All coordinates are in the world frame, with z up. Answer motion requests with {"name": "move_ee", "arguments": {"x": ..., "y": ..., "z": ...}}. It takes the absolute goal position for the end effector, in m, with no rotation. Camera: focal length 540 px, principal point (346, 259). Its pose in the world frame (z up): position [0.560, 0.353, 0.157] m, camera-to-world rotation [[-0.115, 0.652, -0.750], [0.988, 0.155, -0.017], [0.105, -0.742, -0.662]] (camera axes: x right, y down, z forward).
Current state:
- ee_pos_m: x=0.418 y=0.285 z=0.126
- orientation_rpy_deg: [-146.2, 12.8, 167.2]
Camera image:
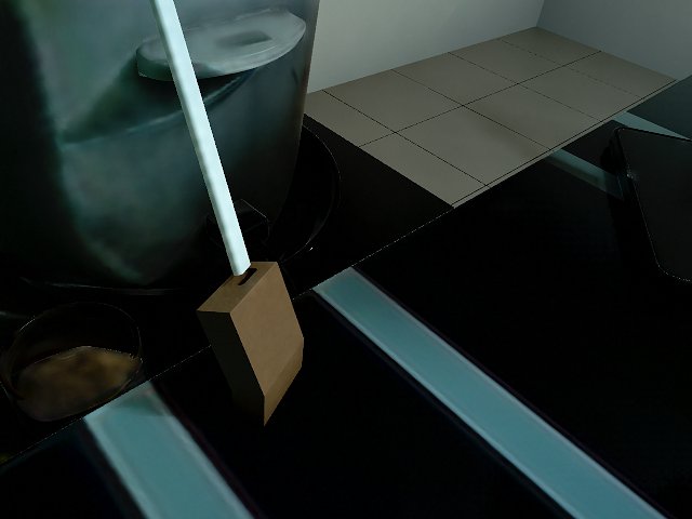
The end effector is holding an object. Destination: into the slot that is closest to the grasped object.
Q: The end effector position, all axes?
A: x=0.418 y=0.285 z=0.126

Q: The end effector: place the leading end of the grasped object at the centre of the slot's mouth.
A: {"name": "move_ee", "arguments": {"x": 0.418, "y": 0.286, "z": 0.123}}
